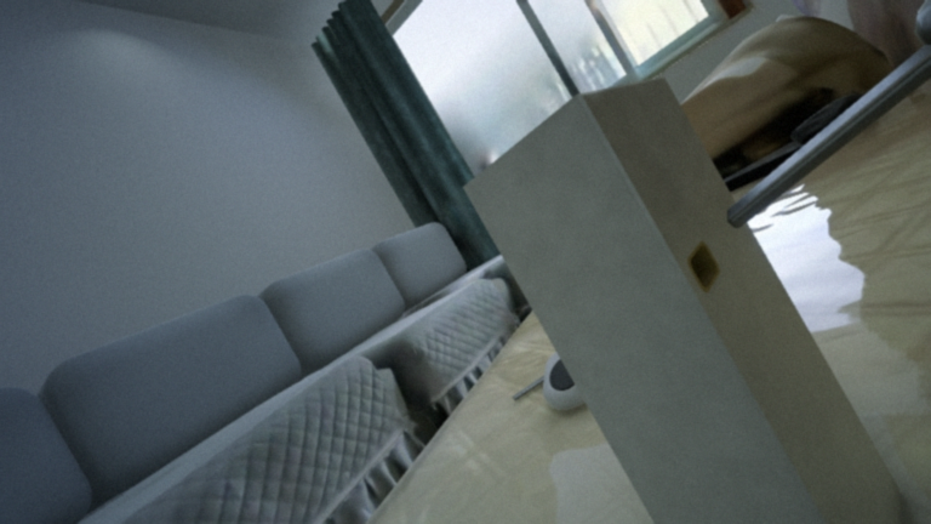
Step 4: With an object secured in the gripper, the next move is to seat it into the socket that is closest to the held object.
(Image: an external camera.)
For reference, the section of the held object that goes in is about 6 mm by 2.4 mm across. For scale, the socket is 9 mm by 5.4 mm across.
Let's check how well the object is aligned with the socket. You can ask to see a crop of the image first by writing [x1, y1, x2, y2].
[501, 0, 931, 430]
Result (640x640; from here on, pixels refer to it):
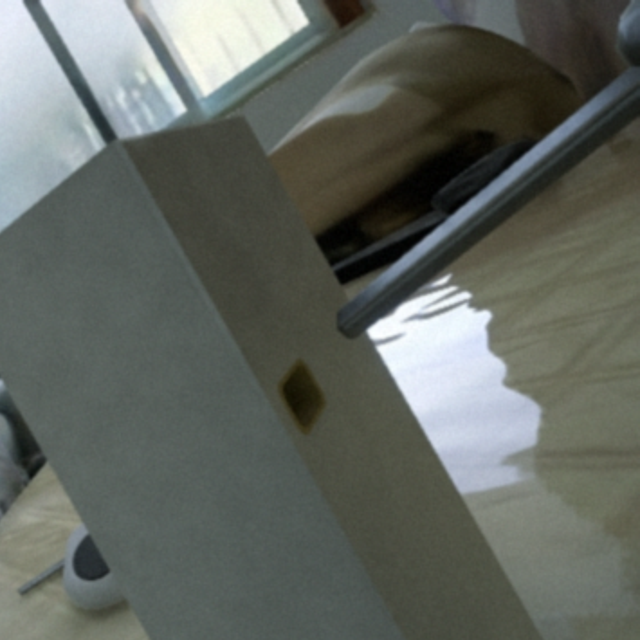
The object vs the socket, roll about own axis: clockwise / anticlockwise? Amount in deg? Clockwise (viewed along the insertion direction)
anticlockwise, 9 degrees
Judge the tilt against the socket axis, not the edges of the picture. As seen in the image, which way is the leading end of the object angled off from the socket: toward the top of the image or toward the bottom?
bottom
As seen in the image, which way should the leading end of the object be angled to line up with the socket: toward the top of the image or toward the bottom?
top
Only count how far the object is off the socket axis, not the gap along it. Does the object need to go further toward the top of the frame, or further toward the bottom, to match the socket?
Further toward the bottom
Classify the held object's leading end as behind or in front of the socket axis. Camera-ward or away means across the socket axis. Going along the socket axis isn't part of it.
behind
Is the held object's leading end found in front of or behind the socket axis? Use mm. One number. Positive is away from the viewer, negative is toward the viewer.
4
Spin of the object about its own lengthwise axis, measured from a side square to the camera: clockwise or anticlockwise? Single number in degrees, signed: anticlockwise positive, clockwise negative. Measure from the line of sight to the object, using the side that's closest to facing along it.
15
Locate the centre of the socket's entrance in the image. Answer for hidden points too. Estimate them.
(302, 395)
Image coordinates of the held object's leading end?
(341, 328)
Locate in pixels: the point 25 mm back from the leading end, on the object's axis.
(587, 129)
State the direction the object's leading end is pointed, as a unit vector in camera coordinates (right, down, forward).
[-0.47, 0.64, 0.61]
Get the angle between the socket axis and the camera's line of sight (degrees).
69 degrees
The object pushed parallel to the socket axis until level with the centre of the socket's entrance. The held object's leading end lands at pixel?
(295, 346)
